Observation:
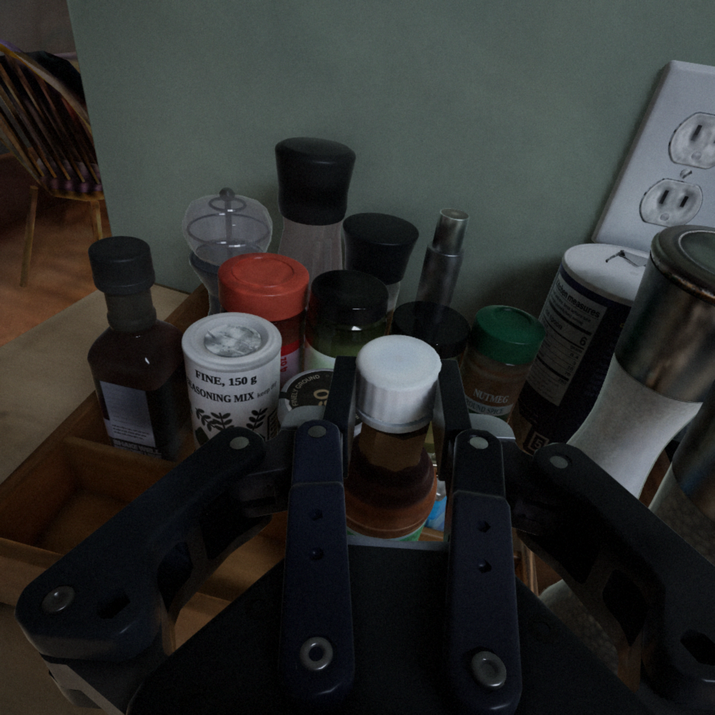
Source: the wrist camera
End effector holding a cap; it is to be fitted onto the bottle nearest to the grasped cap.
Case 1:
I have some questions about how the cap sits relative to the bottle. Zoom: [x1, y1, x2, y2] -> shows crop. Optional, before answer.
[310, 310, 460, 460]
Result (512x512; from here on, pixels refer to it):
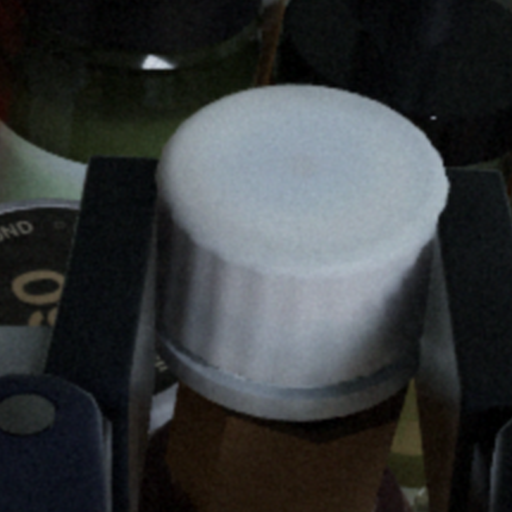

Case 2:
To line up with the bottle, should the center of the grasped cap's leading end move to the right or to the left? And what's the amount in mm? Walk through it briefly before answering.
Bottom at (289, 310), bottle at (300, 354)
Gap along the axis ≈ 5.8 mm
Pushed straight on, it lands at (280, 350)
Its miss has a component of 20.8 px to the left
Scale that way ≈ 9.62 px/mm
Offset = 20.8 / 9.62 = 2.2 mm
Answer: Right, 2.2 mm

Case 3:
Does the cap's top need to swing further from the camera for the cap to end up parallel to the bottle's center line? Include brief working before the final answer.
If it were straight, the cap would be seen about 49° from end-on
It's seen about 45° from end-on
Its top leans 49 - 45 = 4° nearer to the camera, so its bottom points further from the camera
Answer: Yes

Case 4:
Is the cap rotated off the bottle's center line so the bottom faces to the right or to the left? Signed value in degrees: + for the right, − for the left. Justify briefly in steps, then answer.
Bottom at (289, 310)
10 mm back along its center line: (295, 238)
If it were straight, that would be at (306, 235)
The difference has a component of 9.5 px to the left
At about 10.18 px/mm, that's 9.5 / 10.18 = 0.9 mm
Its top leans asin(0.9 / 10) = 5° that way, so its bottom points to the right
Answer: 5

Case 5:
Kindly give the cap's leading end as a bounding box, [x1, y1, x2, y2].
[143, 211, 436, 422]

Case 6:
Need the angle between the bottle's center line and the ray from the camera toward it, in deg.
47°

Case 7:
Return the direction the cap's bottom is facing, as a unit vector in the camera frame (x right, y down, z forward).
[-0.01, 0.76, 0.65]
